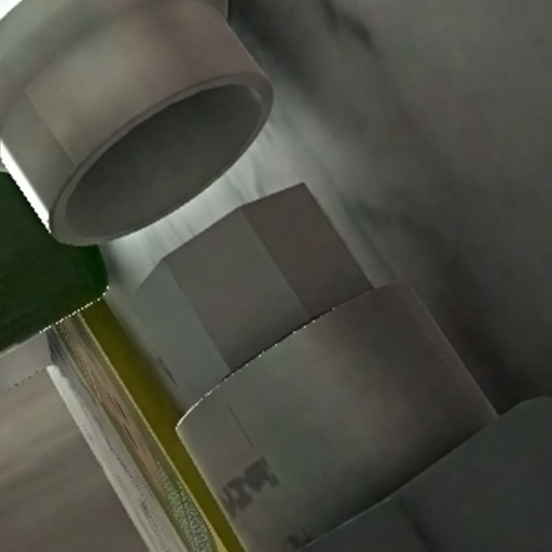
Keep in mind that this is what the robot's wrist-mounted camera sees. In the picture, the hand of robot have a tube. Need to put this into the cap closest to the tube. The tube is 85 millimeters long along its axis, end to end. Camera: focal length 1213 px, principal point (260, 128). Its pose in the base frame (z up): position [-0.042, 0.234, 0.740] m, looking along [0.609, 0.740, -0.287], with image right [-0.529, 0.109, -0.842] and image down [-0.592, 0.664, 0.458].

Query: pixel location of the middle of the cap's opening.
(166, 163)
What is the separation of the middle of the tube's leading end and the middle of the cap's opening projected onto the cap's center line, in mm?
10.6 mm
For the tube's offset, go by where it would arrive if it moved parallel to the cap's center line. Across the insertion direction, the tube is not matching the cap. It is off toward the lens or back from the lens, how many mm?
Back from the lens, 3.0 mm.
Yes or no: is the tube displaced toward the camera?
No
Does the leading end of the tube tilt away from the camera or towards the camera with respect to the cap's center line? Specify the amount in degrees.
towards, 4°
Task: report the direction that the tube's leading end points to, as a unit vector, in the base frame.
[0.93, -0.36, -0.01]
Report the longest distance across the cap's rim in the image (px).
233 px
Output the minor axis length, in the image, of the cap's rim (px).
88 px
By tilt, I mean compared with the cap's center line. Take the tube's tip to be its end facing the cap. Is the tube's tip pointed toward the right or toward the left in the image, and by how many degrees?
Toward the right, 3°
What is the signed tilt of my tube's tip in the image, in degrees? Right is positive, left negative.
3°
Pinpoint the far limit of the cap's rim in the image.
(189, 196)
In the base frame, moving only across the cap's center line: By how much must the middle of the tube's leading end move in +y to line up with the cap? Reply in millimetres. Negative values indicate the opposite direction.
-2.8
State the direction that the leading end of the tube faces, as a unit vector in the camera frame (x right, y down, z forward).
[-0.53, -0.80, 0.30]
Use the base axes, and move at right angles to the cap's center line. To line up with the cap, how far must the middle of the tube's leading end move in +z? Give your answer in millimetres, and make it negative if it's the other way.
0.7
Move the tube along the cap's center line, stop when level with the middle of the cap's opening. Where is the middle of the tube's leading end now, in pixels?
(171, 172)
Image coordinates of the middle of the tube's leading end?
(224, 246)
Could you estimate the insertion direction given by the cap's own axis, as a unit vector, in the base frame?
[0.96, -0.29, 0.03]
